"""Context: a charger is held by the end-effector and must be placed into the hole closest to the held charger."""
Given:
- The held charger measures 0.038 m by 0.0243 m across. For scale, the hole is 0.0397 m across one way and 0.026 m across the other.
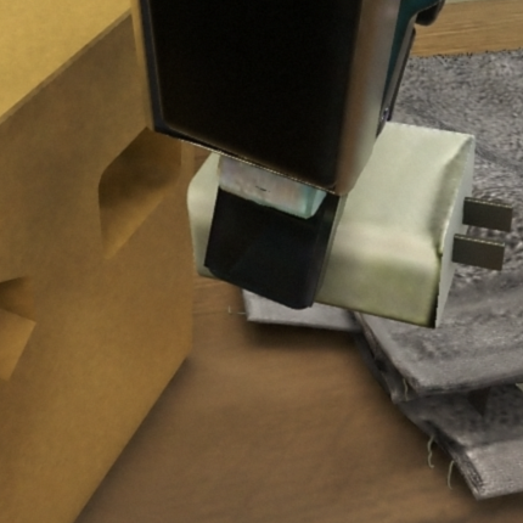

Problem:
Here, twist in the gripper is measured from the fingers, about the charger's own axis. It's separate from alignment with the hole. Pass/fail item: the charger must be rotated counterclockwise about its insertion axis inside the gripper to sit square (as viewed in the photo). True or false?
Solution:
False
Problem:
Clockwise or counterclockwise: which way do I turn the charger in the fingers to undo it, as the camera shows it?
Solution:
clockwise
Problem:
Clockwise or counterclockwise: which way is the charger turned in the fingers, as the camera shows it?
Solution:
counterclockwise
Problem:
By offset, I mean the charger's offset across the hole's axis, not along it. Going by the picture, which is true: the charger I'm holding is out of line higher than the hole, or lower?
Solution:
higher
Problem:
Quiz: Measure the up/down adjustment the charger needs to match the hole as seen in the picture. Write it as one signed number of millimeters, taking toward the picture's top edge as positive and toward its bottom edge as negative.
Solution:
-3 mm
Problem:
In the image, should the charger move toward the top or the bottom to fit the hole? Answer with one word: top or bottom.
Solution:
bottom
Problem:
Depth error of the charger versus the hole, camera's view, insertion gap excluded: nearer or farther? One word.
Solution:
nearer
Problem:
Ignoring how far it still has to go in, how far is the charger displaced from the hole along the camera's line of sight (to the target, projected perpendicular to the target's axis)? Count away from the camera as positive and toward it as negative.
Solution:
-17 mm
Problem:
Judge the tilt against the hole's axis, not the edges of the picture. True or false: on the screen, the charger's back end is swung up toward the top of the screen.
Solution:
True
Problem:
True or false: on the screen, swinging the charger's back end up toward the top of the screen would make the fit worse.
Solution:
True
